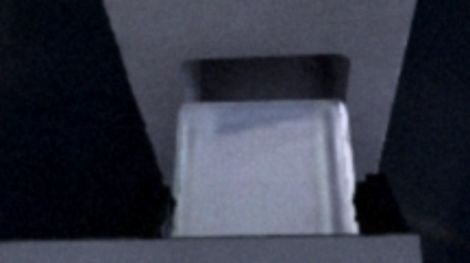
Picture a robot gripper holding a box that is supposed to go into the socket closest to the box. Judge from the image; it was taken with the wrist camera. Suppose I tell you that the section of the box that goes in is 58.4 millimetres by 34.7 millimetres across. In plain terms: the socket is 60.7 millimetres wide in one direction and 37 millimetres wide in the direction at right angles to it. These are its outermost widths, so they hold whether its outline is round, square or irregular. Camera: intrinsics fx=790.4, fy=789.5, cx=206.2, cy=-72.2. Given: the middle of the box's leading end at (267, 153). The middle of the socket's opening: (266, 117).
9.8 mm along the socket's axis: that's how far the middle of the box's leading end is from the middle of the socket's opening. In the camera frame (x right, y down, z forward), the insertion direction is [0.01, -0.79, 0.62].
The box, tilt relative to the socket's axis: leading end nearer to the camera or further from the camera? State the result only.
Further
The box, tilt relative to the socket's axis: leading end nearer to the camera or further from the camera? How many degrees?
Further, 3°
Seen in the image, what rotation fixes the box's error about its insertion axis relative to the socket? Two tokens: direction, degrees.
clockwise 2
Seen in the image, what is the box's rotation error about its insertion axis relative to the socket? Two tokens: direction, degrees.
anticlockwise 2
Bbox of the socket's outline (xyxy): [175, 53, 351, 167]
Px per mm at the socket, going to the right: 4.2
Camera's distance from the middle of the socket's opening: 19.6 cm
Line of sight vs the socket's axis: 65°
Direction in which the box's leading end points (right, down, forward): [0.02, -0.75, 0.66]
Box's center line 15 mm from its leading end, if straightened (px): (269, 219)
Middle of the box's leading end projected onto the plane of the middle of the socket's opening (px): (265, 113)
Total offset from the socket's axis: 2.2 mm
